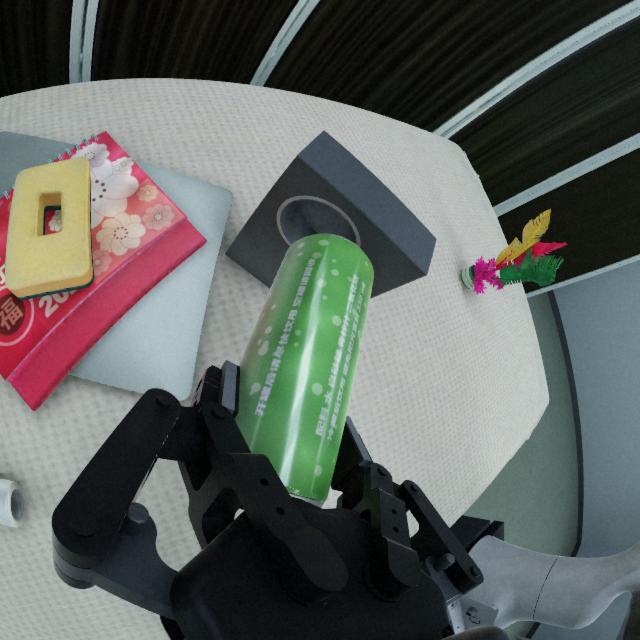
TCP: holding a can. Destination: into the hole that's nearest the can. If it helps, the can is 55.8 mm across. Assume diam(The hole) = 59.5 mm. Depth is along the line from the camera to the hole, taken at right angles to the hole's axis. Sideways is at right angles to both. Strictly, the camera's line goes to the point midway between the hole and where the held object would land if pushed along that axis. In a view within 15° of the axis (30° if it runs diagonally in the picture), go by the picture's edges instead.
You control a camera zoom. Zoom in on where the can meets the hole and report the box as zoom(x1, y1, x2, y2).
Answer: zoom(150, 110, 530, 490)
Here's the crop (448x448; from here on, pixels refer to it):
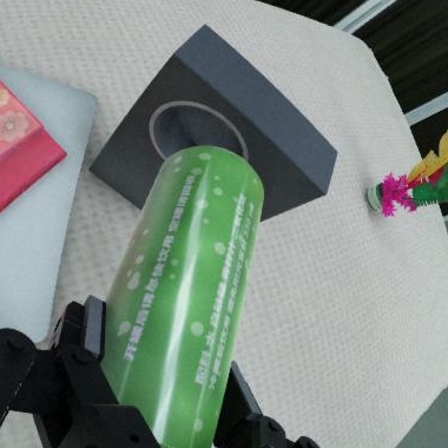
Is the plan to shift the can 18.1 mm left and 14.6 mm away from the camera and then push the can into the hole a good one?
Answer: No. Tilt the can's rear end 8 degrees left and 7 degrees away from the camera, pivoting on its leading end. Then make that move, and slide it straight in.
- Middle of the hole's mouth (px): (196, 145)
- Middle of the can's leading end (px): (213, 179)
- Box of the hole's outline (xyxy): [153, 105, 243, 180]
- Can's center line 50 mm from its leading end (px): (189, 257)
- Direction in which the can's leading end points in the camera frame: [0.23, -0.81, 0.54]
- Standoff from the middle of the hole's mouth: 27.7 mm
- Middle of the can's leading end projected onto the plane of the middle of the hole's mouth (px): (231, 147)
